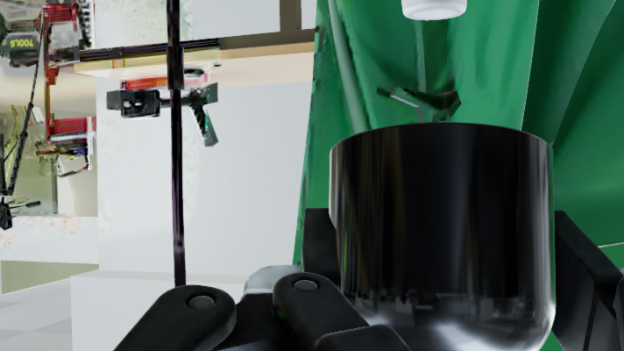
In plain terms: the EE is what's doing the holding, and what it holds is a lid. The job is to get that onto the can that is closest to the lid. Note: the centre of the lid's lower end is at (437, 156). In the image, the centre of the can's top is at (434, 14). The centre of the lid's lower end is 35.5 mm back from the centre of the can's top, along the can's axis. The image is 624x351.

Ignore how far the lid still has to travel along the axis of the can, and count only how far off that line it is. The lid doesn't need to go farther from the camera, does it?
Yes, it does.
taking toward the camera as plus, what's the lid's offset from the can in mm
+2.8 mm
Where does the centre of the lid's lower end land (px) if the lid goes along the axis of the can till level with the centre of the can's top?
(435, 11)
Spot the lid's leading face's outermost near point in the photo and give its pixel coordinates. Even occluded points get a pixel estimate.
(437, 121)
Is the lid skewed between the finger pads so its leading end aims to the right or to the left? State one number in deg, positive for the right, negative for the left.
2
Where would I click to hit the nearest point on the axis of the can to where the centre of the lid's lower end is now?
(436, 156)
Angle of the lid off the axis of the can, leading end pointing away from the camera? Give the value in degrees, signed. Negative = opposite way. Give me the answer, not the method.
15
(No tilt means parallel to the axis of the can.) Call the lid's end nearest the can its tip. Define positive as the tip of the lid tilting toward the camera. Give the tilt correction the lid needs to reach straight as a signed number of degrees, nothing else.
15
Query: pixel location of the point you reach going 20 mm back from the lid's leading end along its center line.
(437, 236)
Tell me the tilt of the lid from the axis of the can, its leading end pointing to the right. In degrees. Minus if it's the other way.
1
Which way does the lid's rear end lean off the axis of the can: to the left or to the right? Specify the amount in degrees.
1 degree left
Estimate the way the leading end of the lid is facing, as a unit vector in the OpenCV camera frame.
[0.05, -0.97, 0.22]
